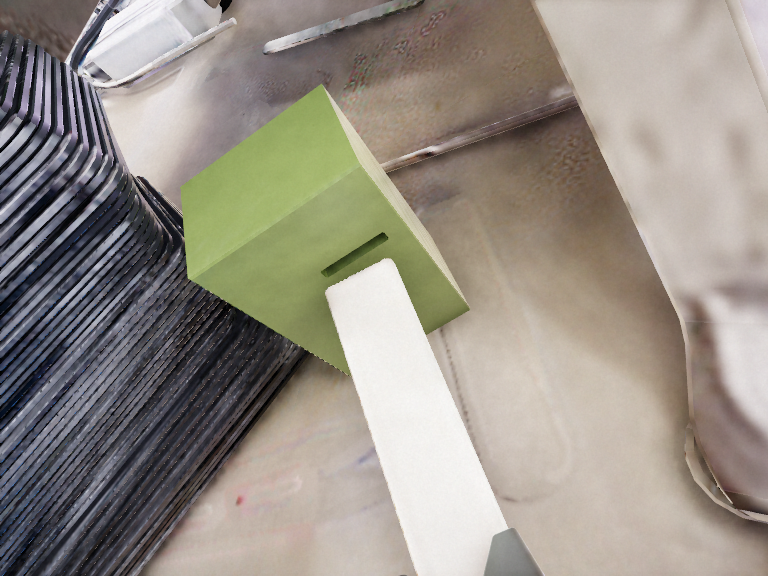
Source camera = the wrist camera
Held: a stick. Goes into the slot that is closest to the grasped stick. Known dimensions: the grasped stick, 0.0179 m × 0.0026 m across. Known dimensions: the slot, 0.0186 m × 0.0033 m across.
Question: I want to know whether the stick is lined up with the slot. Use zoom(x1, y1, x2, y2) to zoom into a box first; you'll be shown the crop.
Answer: zoom(170, 136, 610, 576)
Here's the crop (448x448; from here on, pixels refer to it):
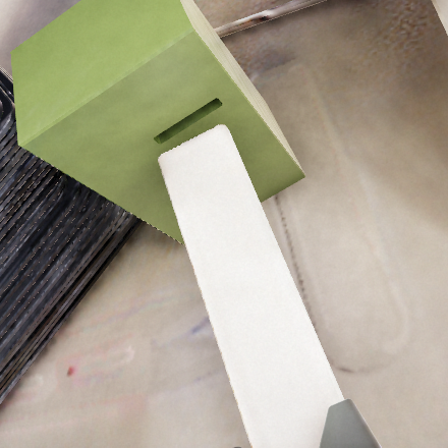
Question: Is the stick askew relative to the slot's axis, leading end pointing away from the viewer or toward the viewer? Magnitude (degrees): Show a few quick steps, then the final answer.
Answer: If it were straight, the stick would be seen about 50° from end-on
It's seen about 58° from end-on
Its rear end leans 58 - 50 = 8° away from the viewer, so its leading end points toward the viewer
Answer: 8 deg toward
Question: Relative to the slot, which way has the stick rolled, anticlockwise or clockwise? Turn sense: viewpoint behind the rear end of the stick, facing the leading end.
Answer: Clockwise
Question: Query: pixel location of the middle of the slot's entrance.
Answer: (187,121)
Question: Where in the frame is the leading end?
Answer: (191,141)
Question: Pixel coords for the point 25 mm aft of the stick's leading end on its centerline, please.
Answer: (227,237)
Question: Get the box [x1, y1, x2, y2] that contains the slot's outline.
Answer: [152, 97, 223, 144]
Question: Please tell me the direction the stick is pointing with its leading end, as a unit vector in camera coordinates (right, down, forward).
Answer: [-0.33, -0.81, 0.49]
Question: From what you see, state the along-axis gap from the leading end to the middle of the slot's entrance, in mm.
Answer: 6.0
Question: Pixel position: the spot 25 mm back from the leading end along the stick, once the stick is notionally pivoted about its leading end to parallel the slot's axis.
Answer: (225,230)
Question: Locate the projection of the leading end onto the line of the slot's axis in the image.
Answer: (194,139)
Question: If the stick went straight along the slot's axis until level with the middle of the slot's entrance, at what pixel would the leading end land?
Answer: (184,123)
